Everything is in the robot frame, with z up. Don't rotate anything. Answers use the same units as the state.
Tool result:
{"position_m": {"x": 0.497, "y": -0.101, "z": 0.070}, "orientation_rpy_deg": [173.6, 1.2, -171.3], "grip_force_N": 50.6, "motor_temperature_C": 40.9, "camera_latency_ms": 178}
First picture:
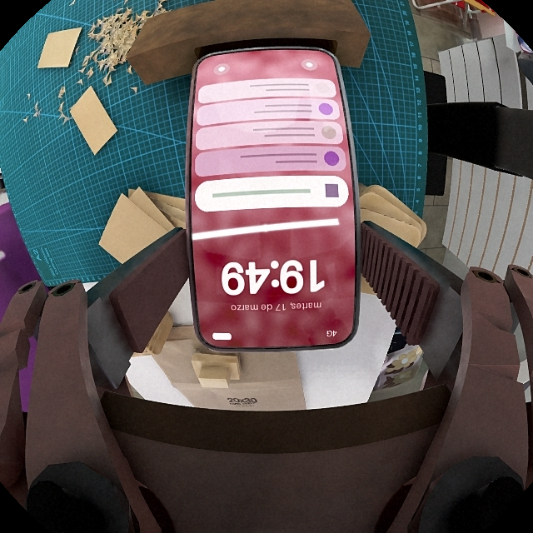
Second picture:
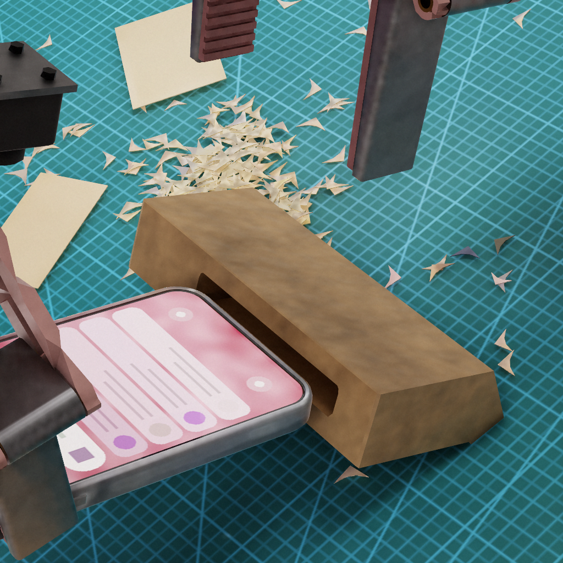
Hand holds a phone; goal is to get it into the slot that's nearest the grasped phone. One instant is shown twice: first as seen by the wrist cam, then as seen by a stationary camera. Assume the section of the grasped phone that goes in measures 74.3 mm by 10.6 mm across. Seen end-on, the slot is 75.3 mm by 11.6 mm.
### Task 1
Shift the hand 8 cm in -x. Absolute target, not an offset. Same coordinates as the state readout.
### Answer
{"x": 0.417, "y": -0.101, "z": 0.070}
